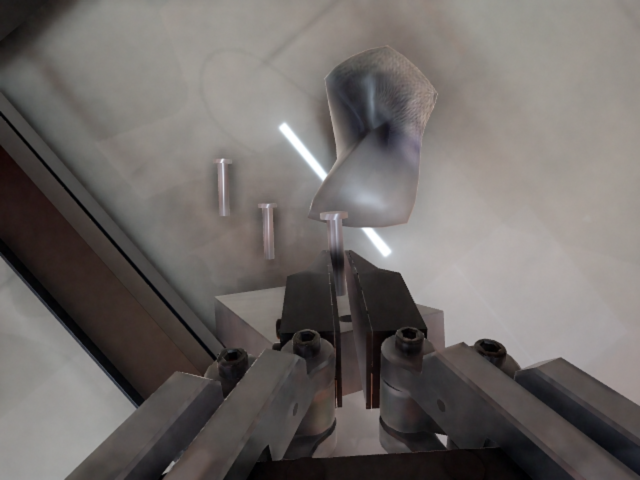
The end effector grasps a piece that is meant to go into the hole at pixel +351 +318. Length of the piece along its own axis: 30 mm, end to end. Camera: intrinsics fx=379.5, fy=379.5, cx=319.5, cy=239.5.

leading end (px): (338, 293)
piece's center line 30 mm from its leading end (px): (333, 212)
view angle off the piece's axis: 72 degrees
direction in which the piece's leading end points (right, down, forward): [0.07, 0.98, 0.16]
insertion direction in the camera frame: [0.06, 1.00, 0.06]
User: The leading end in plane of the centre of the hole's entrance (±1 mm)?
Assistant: no
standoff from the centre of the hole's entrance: 0.0067 m
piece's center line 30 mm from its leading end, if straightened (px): (334, 212)
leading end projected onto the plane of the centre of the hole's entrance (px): (340, 311)
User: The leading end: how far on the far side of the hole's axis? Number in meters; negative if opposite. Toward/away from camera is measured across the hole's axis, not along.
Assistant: 0.0095
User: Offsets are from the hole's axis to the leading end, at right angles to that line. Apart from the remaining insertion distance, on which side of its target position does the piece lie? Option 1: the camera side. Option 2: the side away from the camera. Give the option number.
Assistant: 2
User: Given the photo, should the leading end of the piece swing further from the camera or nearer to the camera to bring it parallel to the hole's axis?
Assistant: nearer
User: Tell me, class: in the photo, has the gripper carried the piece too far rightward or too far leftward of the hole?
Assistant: It has carried it too far leftward.
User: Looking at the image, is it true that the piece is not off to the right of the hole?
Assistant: Yes
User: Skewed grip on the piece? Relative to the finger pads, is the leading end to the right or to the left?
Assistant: right
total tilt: 6 degrees
